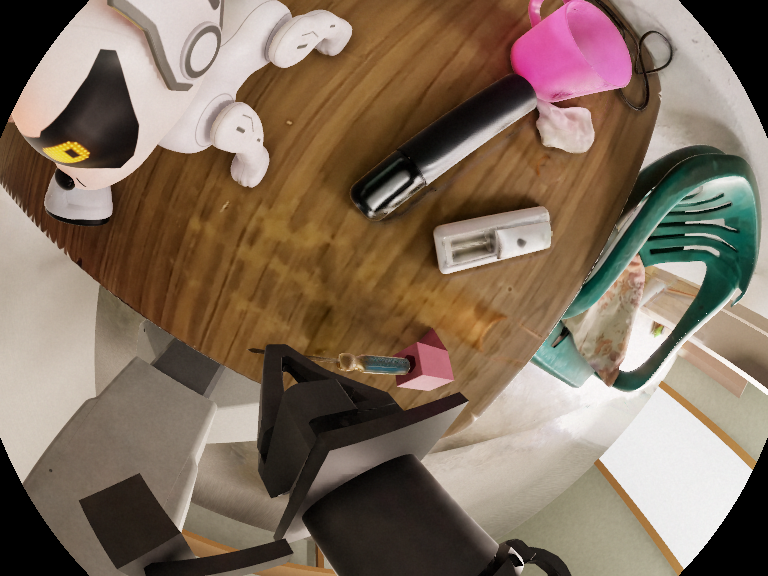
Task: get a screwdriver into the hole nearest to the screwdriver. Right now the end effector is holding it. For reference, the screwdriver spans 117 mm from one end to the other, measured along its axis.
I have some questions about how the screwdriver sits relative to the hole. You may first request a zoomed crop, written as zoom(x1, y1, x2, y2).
zoom(330, 320, 430, 420)
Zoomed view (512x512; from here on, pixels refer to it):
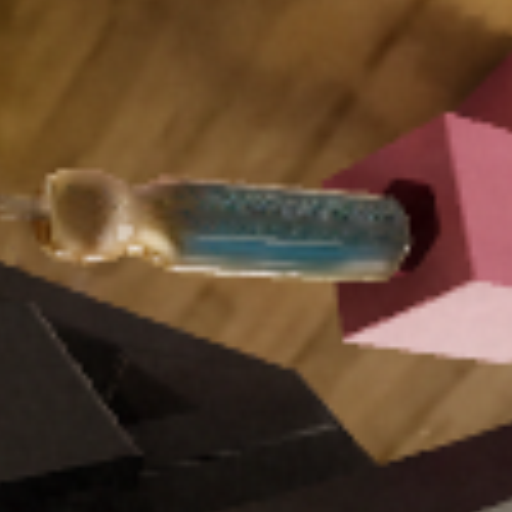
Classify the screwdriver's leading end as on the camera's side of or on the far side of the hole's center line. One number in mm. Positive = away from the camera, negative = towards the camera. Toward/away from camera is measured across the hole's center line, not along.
0
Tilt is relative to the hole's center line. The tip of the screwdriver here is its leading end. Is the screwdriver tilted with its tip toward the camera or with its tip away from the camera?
It's tilted 7° with its tip toward the camera.
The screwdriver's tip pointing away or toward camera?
toward
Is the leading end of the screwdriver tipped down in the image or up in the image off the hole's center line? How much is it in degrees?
up, 7 degrees
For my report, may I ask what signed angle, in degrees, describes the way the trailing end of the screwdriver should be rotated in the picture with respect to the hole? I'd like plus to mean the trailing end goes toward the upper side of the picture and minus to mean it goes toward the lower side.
+7°
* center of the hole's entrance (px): [402, 226]
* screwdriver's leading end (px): [394, 238]
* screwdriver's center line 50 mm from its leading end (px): [87, 216]
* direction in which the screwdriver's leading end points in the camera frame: [0.85, 0.20, 0.49]
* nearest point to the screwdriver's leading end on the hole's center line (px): [395, 224]
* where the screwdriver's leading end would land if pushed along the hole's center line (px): [401, 240]
